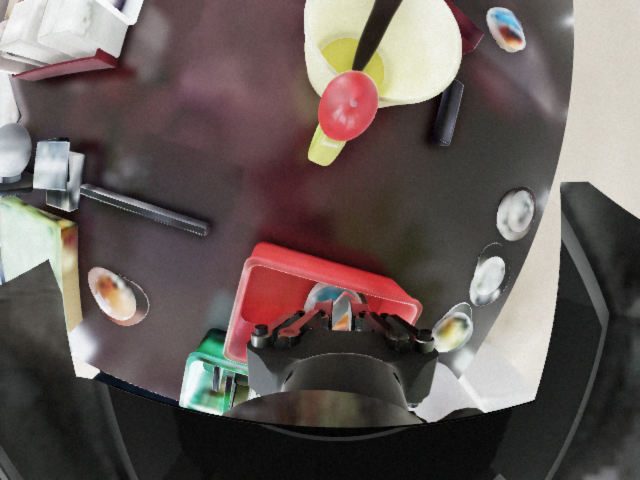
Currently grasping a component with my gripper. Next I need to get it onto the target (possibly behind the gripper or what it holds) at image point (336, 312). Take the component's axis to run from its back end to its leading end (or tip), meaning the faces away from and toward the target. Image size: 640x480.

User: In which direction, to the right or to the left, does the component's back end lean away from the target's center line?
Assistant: Left

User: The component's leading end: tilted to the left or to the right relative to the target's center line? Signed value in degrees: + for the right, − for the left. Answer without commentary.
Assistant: +10

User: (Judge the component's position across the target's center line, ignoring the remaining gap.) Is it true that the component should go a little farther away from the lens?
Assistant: Yes

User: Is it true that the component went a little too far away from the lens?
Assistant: No

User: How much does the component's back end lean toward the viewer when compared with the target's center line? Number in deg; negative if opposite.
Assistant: +9

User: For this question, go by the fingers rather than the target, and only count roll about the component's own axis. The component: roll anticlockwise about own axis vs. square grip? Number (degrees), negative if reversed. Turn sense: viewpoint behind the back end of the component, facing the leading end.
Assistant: -35

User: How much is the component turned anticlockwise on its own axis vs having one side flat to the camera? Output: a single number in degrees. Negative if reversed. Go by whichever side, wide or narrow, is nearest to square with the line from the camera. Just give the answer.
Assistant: -34

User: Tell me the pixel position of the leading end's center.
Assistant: (337, 308)

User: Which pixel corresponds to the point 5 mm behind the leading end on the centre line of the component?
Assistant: (337, 310)

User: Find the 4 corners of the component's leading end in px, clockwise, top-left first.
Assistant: (344, 289), (356, 297), (331, 326), (320, 318)

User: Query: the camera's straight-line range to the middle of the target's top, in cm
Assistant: 26.4 cm

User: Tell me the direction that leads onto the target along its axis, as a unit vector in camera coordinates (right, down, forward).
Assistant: [-0.13, -0.29, 0.95]

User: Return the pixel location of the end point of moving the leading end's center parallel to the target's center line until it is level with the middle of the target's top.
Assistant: (334, 300)

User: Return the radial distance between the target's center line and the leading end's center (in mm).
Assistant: 14 mm
